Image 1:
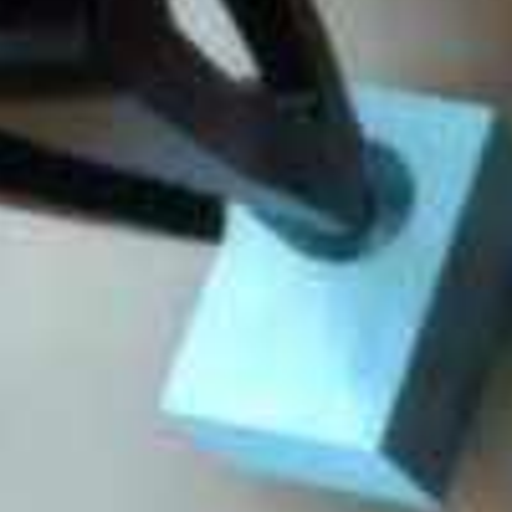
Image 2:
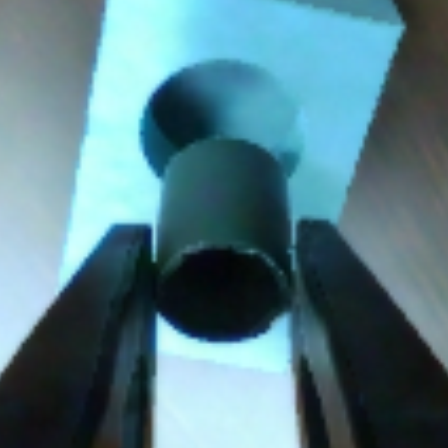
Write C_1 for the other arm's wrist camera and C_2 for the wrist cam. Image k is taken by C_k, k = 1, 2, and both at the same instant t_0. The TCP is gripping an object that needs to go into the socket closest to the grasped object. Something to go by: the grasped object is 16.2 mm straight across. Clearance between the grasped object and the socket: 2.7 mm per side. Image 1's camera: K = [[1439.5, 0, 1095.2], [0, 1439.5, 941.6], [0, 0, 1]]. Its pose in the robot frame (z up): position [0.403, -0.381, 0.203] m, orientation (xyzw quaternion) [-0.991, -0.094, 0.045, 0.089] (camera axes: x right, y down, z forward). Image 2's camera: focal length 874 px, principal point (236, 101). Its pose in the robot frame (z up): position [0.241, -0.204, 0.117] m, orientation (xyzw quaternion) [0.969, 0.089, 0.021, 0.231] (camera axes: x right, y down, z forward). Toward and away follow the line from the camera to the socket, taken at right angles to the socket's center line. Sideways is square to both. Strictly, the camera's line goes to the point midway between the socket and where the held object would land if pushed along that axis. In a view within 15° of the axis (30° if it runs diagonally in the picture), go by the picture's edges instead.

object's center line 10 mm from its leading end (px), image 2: (224, 239)
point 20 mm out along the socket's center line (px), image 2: (220, 225)
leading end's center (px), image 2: (225, 186)
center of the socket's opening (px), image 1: (347, 199)
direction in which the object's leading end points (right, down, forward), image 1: [0.08, 0.09, 0.99]
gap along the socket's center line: 4.2 mm
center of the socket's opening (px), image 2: (223, 135)

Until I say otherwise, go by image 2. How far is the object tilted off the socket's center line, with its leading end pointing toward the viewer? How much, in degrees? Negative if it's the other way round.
6

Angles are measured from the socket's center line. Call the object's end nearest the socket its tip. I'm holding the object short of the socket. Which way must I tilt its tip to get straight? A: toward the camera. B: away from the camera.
B

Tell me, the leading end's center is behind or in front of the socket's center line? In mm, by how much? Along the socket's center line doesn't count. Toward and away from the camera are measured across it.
5.0 mm behind

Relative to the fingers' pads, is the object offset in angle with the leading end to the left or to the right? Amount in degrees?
2 deg right
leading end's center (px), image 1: (328, 210)
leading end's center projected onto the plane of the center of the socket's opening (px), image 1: (345, 229)
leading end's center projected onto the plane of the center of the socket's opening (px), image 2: (225, 169)
